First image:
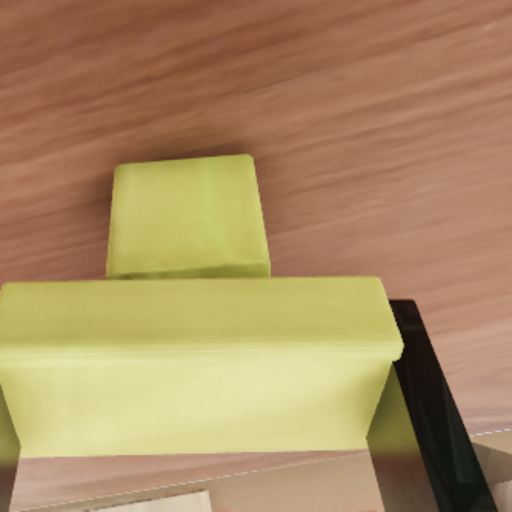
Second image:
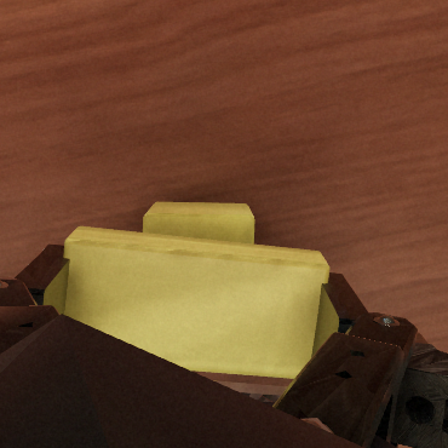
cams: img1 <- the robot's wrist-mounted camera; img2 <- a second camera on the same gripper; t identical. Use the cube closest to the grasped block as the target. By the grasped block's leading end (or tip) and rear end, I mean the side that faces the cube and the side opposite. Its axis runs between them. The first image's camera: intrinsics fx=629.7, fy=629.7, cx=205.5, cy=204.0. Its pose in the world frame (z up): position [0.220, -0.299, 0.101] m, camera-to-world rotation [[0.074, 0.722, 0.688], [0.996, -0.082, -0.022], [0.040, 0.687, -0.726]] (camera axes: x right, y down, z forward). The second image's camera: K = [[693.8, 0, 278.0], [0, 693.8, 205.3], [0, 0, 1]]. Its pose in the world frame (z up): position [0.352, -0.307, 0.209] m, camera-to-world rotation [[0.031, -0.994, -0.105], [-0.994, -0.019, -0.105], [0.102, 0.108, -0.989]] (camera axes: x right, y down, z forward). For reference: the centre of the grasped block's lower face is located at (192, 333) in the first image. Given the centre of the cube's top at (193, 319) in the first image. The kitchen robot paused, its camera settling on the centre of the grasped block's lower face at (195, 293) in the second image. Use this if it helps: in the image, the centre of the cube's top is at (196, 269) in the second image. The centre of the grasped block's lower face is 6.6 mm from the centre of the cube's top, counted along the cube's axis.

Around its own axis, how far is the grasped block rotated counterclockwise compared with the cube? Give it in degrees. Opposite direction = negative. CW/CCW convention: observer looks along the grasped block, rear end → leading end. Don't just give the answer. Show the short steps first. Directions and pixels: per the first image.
Across its leading end, its midline runs from (17, 336) to (365, 330)
Matched to the cube, that would run from (20, 346) to (367, 319)
So it's rolled about 5° clockwise
=> -5
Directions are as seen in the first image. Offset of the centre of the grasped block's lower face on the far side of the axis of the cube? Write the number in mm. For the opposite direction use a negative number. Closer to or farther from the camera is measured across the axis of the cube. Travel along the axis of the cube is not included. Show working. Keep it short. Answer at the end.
Leading end at (192, 333), cube at (193, 319)
Gap along the axis ≈ 6.6 mm
Pushed straight on, it lands at (192, 302)
Its miss has a component of 16.5 px towards the camera
Scale that way ≈ 3.32 px/mm
Offset = 16.5 / 3.32 = 5.0 mm
=> -5.0
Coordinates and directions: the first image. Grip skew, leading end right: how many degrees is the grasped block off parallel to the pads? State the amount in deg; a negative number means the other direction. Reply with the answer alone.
0
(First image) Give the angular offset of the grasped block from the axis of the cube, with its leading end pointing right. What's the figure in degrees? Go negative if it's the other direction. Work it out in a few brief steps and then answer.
Leading end at (192, 333)
10 mm back along its center line: (194, 382)
If it were straight, that would be at (194, 384)
The difference has a component of 0.4 px left
At about 6.18 px/mm, that's 0.4 / 6.18 = 0.1 mm
Its rear end leans asin(0.1 / 10) = 1° that way, so its leading end points right
=> 1
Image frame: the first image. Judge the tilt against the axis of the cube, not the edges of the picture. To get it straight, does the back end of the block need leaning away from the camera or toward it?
Away from the camera
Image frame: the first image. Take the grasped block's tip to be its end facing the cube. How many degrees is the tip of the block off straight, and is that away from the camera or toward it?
4°, away from the camera
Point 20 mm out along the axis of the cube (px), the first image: (196, 419)
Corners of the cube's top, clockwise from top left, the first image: (100, 274), (272, 261), (272, 356), (127, 367)
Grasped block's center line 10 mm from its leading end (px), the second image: (194, 306)
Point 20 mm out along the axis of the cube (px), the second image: (195, 286)
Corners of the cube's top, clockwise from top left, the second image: (139, 211), (255, 213), (252, 324), (138, 324)
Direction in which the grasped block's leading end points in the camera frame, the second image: [-0.10, -0.17, 0.98]
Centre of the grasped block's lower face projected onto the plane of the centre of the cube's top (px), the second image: (195, 287)
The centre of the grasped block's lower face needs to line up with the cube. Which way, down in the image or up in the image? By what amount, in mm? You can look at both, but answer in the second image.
5.0 mm up
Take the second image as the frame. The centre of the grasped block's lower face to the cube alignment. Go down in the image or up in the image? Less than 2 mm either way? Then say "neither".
Up
